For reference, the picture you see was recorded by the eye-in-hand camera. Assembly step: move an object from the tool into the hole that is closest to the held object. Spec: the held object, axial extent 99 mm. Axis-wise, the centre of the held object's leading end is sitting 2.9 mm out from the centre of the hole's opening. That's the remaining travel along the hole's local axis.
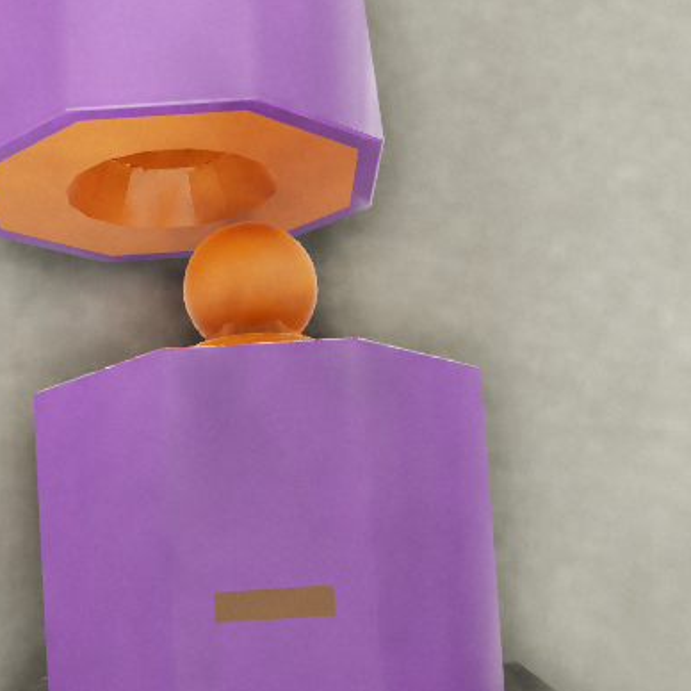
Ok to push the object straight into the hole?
Not yet. Move the object 5.9 mm left and 2.1 mm closer to the camera. Then push it straight in.
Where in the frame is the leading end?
(246, 226)
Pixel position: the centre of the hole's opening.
(172, 189)
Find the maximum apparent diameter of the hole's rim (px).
201 px
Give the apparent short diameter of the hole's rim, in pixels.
72 px
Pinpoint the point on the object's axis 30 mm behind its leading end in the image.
(269, 591)
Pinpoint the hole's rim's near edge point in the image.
(167, 150)
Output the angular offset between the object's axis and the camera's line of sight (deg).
70 degrees
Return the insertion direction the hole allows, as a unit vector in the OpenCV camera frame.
[-0.07, -0.94, 0.32]
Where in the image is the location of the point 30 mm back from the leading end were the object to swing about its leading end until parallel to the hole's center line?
(273, 591)
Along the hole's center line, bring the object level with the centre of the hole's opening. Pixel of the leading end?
(244, 193)
